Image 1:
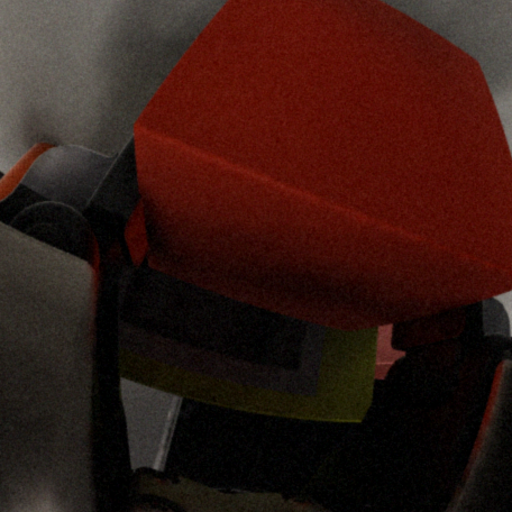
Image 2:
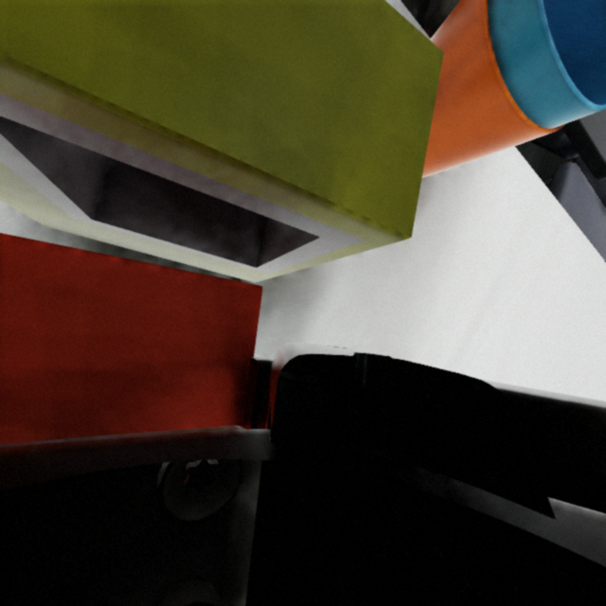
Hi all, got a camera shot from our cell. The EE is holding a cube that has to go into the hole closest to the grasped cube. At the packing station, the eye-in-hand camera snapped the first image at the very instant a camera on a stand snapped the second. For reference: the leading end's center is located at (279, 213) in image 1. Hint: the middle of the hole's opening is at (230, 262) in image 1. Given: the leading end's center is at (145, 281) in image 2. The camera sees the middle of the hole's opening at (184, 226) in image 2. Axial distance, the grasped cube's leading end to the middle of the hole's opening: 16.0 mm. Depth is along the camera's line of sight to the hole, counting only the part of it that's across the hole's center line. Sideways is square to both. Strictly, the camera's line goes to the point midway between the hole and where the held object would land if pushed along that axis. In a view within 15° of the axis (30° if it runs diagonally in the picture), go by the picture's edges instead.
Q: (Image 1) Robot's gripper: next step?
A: Swing the cube's tail end 5 degrees right and 4 degrees up in the image, pivoting on its leading end. Roll it 2 degrees counterclockwise, as seen from its tail end. Move the cube 9.0 mm left and 10.1 mm down in the image. Then guide it straight in.
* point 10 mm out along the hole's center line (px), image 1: (240, 250)
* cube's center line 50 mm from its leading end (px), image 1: (381, 88)
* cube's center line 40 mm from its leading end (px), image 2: (116, 425)
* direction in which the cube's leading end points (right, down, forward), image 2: [0.11, -0.98, 0.15]
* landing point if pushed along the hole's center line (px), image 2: (159, 229)
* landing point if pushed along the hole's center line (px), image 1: (258, 235)
